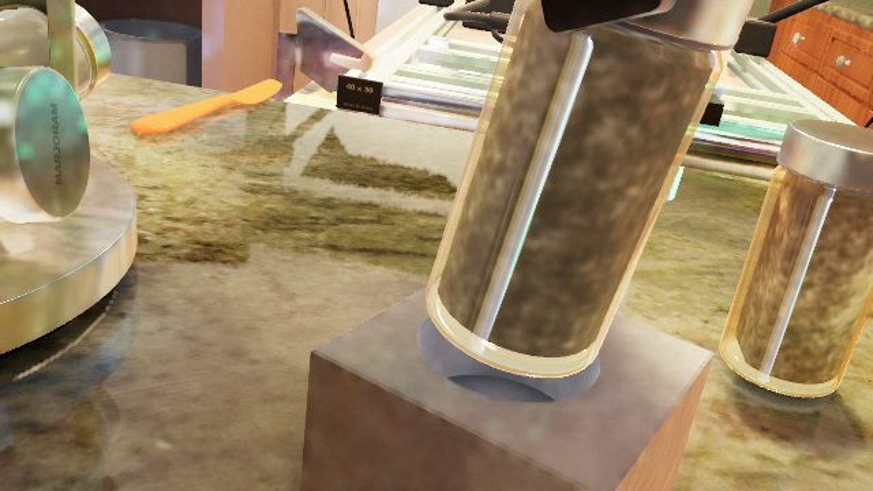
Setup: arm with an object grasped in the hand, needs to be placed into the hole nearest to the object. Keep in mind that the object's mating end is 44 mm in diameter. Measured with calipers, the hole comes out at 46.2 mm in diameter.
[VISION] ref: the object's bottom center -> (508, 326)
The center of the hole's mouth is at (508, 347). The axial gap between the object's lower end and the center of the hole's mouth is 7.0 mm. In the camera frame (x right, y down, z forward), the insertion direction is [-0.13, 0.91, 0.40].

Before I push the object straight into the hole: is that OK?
No. Swing the object's top 9° to the left, pivoting on its bottom. Move the object 0.9 mm to the right and 1.9 mm away from the viewer. Then guide it straight in.
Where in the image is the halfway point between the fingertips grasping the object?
(659, 31)
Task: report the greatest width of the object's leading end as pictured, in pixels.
176 px
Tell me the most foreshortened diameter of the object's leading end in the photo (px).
87 px
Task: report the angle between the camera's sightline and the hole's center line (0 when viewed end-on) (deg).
60°
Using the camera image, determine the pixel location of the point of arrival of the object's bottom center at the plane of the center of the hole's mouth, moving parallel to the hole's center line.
(504, 350)
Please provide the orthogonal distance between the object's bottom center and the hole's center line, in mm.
2.1 mm
